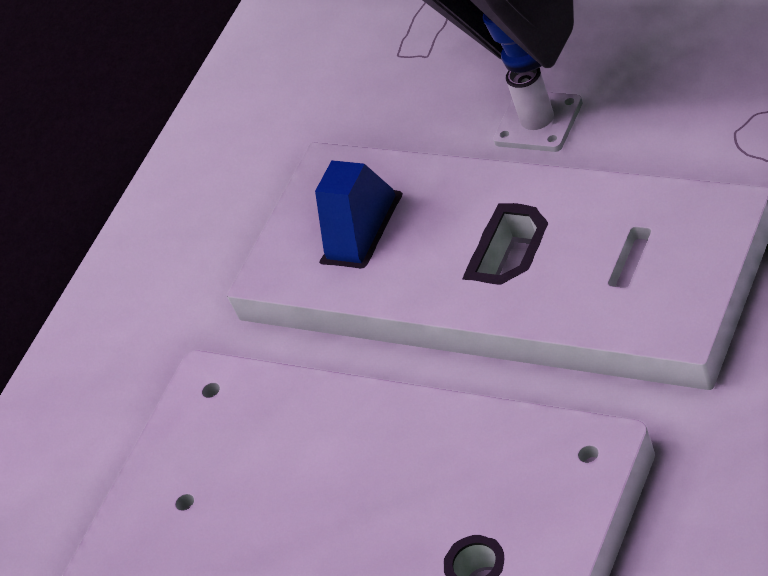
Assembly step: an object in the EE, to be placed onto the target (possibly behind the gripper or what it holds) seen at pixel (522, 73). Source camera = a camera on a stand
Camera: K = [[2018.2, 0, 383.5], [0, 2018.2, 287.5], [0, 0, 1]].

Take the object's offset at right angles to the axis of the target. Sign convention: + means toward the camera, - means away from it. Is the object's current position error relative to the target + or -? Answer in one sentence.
The error is -.

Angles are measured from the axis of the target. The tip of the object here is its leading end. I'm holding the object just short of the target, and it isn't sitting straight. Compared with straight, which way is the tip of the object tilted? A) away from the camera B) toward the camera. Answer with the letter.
B

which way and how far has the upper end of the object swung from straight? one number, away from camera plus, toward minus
+10°

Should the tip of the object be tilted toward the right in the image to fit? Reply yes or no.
no

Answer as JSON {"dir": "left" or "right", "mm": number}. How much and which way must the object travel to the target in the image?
{"dir": "left", "mm": 3.5}
